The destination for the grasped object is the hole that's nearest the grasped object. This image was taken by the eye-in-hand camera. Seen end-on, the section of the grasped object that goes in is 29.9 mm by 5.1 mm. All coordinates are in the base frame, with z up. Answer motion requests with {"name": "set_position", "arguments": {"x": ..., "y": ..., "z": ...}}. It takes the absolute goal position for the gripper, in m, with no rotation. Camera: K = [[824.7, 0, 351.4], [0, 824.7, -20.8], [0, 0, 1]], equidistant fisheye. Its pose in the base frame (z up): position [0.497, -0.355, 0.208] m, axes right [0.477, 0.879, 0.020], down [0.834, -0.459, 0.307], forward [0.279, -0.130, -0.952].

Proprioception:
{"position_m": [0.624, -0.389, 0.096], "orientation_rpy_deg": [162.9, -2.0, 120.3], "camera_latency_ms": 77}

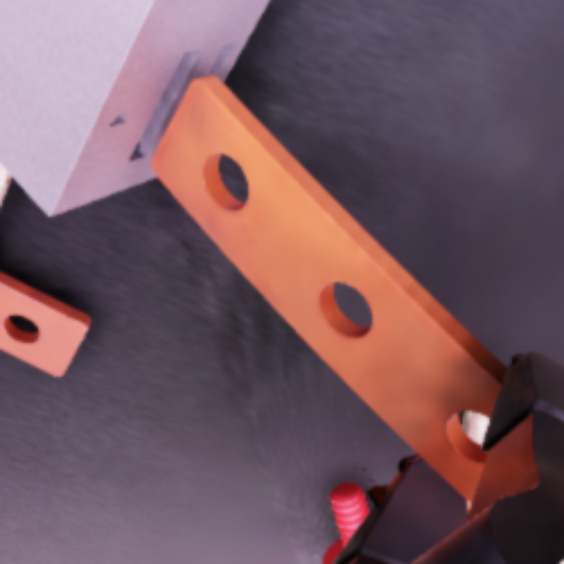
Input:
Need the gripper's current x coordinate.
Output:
0.624
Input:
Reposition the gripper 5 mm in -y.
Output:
{"name": "set_position", "arguments": {"x": 0.624, "y": -0.394, "z": 0.096}}
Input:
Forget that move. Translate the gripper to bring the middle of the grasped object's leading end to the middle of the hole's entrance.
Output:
{"name": "set_position", "arguments": {"x": 0.621, "y": -0.391, "z": 0.094}}
